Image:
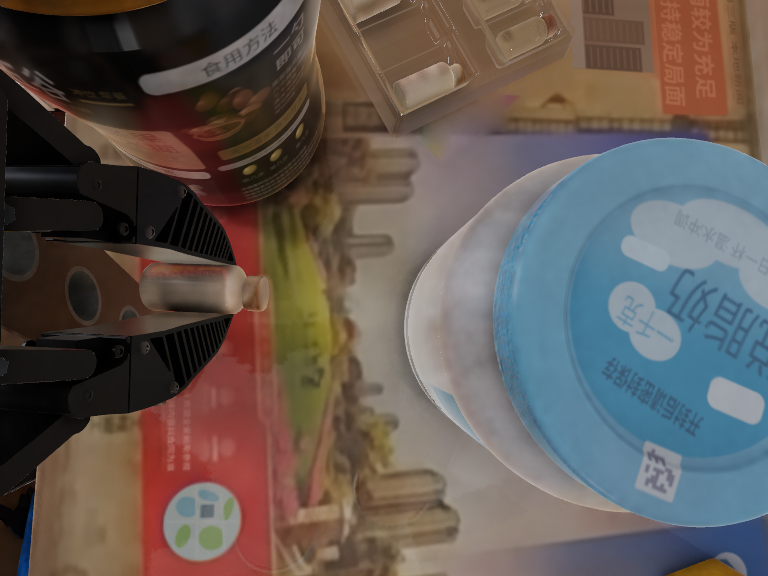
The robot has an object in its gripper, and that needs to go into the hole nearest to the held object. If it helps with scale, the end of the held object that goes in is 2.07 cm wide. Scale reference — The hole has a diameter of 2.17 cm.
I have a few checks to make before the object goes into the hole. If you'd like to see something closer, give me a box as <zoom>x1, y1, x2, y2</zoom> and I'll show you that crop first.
<zoom>0, 120, 320, 440</zoom>
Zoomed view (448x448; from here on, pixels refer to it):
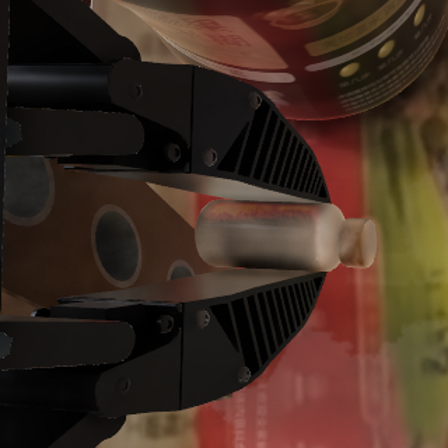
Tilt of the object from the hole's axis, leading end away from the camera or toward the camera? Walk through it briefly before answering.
If it were straight, the object would be seen about 69° from end-on
It's seen about 57° from end-on
Its tail end leans 69 - 57 = 12° toward the camera, so its leading end points away from the camera
So: away
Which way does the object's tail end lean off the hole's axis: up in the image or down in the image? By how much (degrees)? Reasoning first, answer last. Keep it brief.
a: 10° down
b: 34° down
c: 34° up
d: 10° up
Leading end at [213, 232]
30 mm back along its center line: [308, 237]
If it were straight, that would be at [314, 218]
The difference has a component of 17.0 px down in the image
At about 3.27 px/mm, that's 17.0 / 3.27 = 5.2 mm
Its tail end leans asin(5.2 / 30) = 10° that way, so its leading end points up in the image
So: a
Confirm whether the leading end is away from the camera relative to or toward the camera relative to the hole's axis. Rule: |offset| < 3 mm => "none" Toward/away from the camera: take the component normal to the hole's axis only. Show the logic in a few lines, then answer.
Leading end at [213, 232], hole at [118, 246]
Gap along the axis ≈ 29.4 mm
Pushed straight in, it lands at [110, 246]
Its miss has a component of 7.5 px toward the camera
Scale that way ≈ 1.92 px/mm
Offset = 7.5 / 1.92 = 3.9 mm
So: toward
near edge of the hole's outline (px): [96, 249]
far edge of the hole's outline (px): [137, 243]
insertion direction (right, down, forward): [-0.98, 0.15, -0.12]
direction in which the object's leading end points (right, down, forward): [-1.00, -0.04, 0.07]
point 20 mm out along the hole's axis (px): [187, 236]
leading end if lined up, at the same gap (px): [218, 232]
